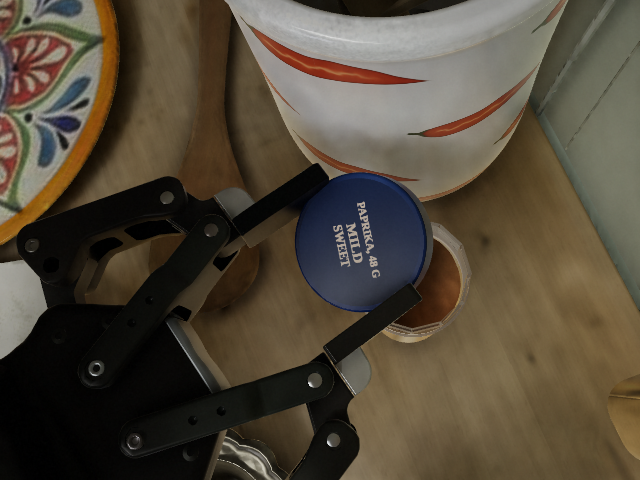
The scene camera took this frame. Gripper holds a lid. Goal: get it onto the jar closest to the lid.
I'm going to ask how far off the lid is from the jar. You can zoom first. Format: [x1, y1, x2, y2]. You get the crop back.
[190, 90, 530, 430]
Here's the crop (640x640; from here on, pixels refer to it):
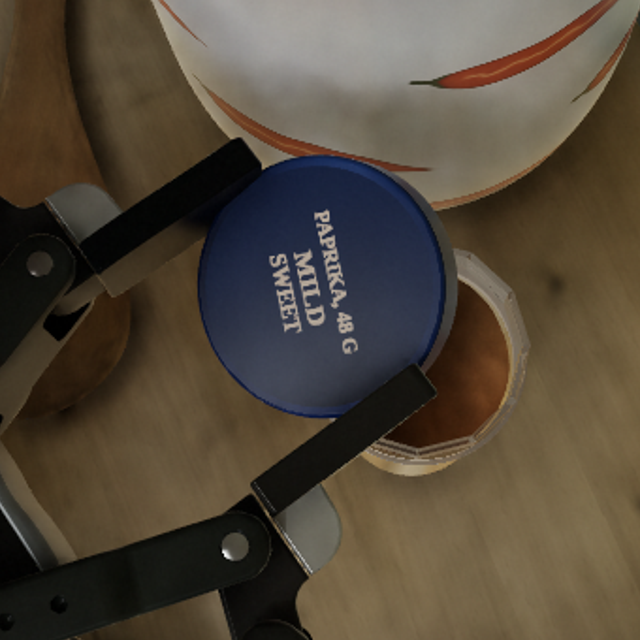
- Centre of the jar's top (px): (417, 344)
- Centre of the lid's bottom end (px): (333, 285)
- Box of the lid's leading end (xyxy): [219, 158, 457, 410]
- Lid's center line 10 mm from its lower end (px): (318, 286)
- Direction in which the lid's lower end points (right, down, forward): [0.36, -0.02, 0.93]
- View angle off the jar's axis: 10 degrees
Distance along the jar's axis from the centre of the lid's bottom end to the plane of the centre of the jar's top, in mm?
Can't tell exactly from nearly end-on: about 3 to 26 mm. A look from the side would help.
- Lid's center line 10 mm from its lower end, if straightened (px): (329, 273)
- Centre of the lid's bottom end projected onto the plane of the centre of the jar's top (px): (336, 294)
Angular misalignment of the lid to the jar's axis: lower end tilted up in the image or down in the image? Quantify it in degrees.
Up, 14 degrees
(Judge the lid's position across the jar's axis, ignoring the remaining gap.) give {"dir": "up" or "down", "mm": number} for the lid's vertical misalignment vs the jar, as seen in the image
{"dir": "up", "mm": 11.0}
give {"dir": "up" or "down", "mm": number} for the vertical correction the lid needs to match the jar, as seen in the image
{"dir": "down", "mm": 11.0}
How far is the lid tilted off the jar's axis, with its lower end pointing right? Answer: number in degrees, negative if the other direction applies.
13
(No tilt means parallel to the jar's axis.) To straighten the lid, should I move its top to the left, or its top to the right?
Top to the right
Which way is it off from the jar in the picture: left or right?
Left
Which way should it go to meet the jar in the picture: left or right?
Right
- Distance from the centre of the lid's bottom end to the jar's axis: 19.7 mm
